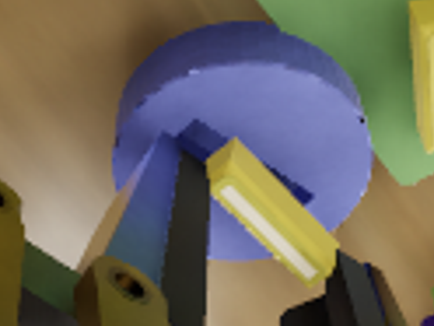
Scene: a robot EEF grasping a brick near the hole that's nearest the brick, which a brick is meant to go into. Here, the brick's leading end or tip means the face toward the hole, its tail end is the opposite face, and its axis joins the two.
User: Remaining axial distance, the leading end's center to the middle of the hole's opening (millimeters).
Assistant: 5.6 mm
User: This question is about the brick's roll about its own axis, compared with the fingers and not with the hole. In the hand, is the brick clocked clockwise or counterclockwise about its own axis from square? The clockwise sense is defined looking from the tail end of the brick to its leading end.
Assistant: clockwise
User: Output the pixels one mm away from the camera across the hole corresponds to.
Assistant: 3.7
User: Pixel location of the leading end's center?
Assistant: x=274, y=202
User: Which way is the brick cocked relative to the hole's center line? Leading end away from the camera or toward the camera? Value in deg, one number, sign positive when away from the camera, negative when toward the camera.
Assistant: 13
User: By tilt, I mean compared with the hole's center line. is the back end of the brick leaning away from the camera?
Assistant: no
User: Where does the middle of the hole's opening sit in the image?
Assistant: x=243, y=171
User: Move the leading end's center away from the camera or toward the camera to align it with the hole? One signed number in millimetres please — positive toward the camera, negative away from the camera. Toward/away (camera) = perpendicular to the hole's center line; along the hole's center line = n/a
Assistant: 4.2
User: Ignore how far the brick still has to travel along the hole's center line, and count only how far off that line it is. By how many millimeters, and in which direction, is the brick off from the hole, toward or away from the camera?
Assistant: 4.2 mm away from the camera
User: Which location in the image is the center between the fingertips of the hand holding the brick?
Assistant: x=246, y=246
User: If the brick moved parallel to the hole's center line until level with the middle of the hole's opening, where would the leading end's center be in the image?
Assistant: x=272, y=184
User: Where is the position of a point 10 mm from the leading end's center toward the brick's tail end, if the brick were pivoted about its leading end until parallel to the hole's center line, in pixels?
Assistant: x=278, y=237
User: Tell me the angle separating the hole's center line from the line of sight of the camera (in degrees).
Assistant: 41
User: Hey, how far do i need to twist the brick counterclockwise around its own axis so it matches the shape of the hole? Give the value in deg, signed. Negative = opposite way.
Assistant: 6
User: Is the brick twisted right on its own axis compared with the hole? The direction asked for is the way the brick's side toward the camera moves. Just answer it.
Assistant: yes
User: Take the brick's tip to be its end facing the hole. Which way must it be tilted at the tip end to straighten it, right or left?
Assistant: left
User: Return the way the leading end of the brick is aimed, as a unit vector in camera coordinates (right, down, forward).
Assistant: [0.06, -0.35, 0.93]
